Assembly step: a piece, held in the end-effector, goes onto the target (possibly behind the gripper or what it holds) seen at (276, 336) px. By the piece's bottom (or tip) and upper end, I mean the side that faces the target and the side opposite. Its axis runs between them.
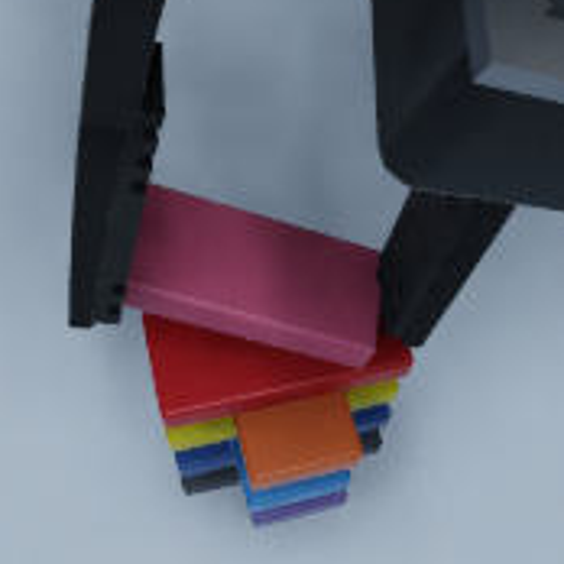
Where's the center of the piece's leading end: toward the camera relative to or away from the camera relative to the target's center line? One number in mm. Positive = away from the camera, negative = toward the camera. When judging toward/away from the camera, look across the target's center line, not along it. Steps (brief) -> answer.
Bottom at (242, 284), target at (276, 336)
Gap along the axis ≈ 7.6 mm
Pushed straight on, it lands at (242, 305)
Its miss has a component of 29.8 px away from the camera
Scale that way ≈ 5.45 px/mm
Offset = 29.8 / 5.45 = 5.5 mm
Answer: 5.5
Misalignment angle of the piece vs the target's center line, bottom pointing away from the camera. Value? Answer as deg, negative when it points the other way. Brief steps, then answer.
Bottom at (242, 284)
10 mm back along its center line: (258, 251)
If it were straight, that would be at (241, 254)
The difference has a component of 4.5 px away from the camera
At about 5.8 px/mm, that's 4.5 / 5.8 = 0.8 mm
Its upper end leans asin(0.8 / 10) = 5° that way, so its bottom points toward the camera
Answer: -5
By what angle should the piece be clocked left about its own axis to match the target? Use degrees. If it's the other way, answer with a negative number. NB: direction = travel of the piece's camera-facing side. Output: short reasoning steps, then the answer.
Across its bottom, its midline runs from (113, 249) to (366, 319)
Matched to the target, that would run from (110, 294) to (362, 277)
So it's rolled about 22° left
Answer: -22
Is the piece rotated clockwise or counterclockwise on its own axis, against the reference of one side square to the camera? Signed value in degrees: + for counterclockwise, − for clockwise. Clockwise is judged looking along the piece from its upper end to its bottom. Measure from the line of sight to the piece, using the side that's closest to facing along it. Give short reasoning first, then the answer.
Across its bottom, its midline runs from (113, 249) to (366, 319)
Square to the camera, that would run from (122, 227) to (361, 341)
So it's rolled about 12° counterclockwise
Answer: 12
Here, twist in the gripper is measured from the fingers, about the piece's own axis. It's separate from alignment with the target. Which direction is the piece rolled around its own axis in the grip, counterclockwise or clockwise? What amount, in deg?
clockwise, 13°
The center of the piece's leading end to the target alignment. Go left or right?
right
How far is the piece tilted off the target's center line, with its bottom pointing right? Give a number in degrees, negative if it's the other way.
-14
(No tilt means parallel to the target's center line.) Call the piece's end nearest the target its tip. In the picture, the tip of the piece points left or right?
left
